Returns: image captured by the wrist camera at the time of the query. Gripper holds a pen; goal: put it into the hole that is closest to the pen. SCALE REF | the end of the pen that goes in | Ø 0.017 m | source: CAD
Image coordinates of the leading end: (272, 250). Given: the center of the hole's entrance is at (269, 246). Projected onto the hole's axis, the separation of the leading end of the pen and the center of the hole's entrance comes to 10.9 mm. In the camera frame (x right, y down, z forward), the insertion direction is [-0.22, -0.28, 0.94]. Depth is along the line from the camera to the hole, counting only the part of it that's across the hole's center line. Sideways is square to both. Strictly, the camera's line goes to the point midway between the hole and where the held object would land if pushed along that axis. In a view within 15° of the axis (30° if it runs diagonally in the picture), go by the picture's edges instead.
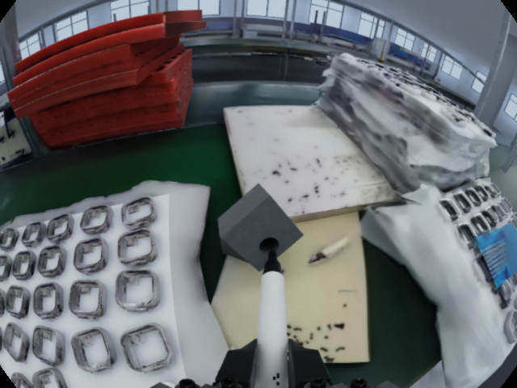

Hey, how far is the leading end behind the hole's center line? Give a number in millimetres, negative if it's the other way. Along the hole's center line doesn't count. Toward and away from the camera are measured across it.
-1.8
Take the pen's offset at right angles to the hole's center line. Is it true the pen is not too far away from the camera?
Yes
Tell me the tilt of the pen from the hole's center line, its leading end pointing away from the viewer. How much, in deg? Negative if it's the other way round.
-2
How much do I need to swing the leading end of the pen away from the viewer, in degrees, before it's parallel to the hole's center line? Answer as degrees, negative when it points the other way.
2
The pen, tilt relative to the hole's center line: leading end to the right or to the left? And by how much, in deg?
18° right
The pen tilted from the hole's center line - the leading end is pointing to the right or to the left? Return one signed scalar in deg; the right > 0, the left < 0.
18
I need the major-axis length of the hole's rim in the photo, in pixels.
21
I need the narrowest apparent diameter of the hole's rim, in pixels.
17
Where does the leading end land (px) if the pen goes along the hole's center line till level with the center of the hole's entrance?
(269, 244)
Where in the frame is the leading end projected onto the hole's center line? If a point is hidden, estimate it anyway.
(272, 252)
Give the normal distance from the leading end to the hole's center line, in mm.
1.9
